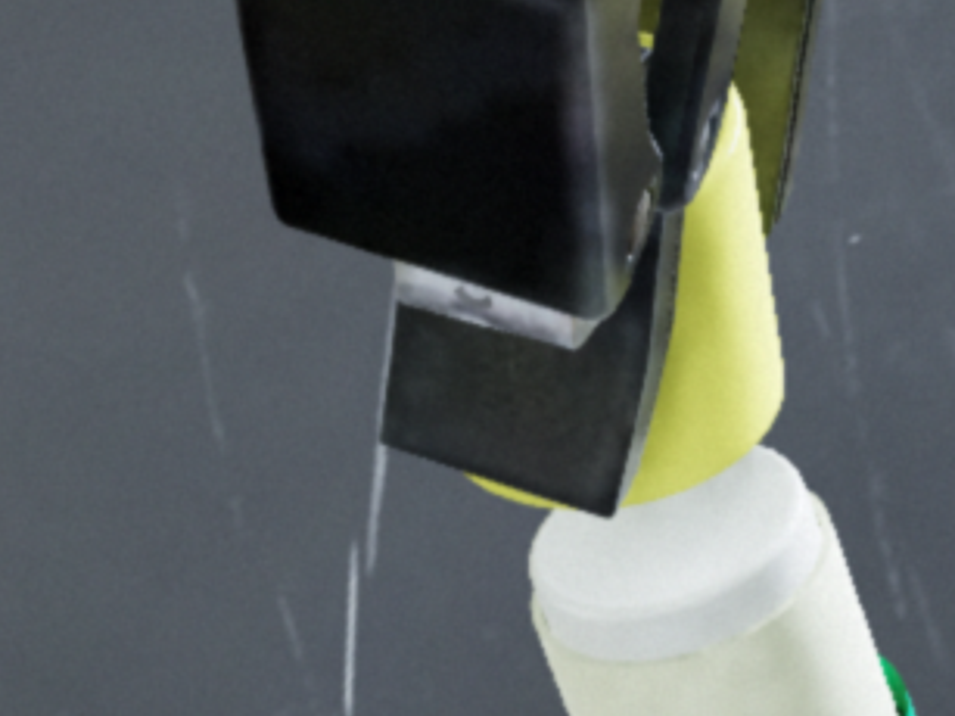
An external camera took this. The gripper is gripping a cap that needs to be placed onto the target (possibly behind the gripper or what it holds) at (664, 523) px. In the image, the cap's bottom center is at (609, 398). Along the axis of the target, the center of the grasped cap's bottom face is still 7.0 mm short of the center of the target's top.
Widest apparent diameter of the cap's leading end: 349 px
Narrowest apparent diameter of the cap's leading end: 215 px
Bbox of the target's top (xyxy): [527, 434, 803, 614]
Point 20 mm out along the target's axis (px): (595, 334)
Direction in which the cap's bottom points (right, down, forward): [0.11, 0.76, 0.64]
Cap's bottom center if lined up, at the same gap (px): (640, 457)
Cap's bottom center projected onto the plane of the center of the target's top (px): (633, 463)
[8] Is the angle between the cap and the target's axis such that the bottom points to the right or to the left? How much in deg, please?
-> Left, 9°
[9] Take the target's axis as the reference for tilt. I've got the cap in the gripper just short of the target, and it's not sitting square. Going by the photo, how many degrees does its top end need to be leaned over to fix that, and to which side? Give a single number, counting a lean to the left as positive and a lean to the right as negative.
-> 9°
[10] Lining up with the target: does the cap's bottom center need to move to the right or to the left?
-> Right
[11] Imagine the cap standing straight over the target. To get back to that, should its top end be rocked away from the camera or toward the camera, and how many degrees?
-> Away from the camera, 7 degrees.
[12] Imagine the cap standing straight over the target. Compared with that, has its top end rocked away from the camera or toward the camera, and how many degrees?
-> Toward the camera, 7 degrees.
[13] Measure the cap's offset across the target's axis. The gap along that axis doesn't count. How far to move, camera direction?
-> 10.6 mm toward the camera.
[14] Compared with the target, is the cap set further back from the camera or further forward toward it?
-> Further back
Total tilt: 11°
